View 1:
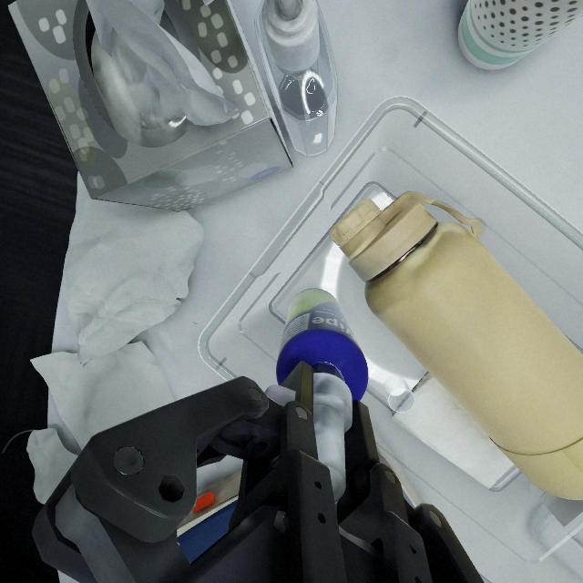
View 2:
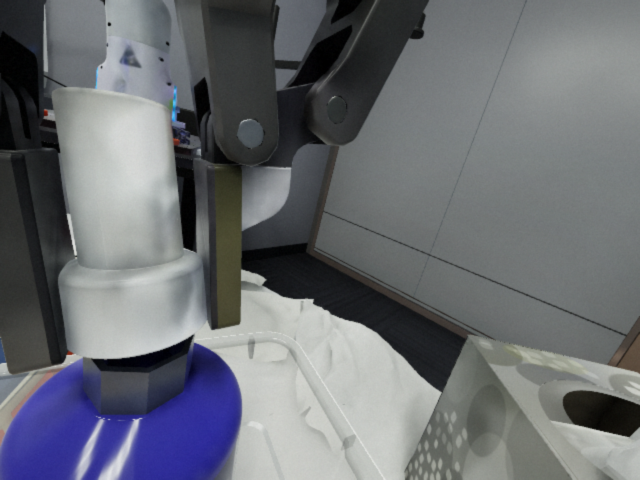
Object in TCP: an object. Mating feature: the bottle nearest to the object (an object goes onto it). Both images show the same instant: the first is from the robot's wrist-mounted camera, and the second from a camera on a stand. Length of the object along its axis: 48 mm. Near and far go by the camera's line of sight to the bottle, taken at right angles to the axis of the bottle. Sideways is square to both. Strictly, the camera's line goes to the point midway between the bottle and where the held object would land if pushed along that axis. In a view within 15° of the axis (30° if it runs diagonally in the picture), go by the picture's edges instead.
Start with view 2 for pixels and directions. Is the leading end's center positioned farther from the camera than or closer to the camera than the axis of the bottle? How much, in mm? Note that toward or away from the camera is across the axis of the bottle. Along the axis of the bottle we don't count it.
0 mm
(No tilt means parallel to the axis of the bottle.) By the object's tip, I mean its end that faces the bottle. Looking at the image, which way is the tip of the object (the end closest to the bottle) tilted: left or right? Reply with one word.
right
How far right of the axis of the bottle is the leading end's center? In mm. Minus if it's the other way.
0
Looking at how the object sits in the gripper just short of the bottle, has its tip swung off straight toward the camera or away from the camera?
Its tip has swung 10° toward the camera.
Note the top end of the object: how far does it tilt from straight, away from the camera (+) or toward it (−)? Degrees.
10°
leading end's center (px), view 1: [322, 396]
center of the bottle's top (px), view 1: [321, 393]
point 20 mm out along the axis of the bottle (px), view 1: [320, 413]
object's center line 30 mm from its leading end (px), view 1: [318, 444]
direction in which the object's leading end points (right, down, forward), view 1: [0.14, -0.36, 0.92]
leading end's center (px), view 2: [143, 323]
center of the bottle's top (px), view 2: [144, 337]
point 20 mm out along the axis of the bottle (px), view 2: [149, 262]
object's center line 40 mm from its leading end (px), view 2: [129, 143]
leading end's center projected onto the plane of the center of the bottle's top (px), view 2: [143, 339]
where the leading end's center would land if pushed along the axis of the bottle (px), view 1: [322, 392]
